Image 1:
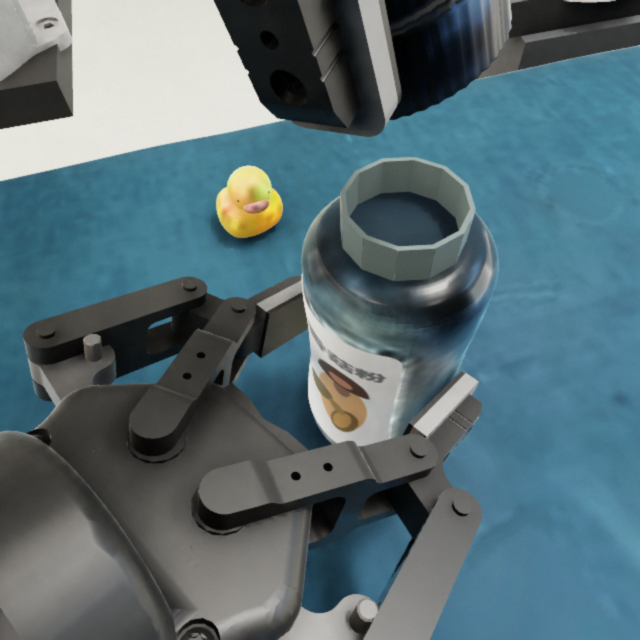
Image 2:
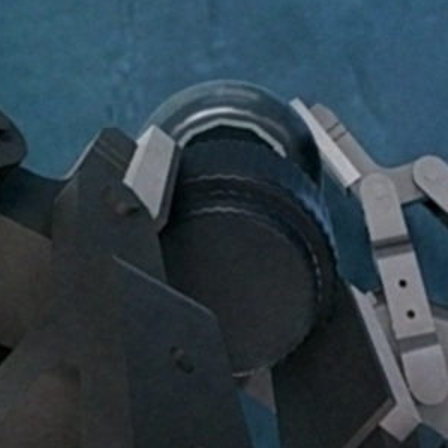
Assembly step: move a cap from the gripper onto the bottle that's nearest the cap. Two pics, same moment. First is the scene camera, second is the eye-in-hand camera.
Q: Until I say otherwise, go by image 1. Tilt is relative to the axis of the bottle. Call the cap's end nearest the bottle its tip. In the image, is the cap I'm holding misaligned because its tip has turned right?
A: Yes
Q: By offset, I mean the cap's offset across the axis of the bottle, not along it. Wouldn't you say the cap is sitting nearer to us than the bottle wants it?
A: Yes
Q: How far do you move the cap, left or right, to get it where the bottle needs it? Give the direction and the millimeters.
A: 5.0 mm right
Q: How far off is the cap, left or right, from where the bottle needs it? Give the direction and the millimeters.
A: 5.0 mm left
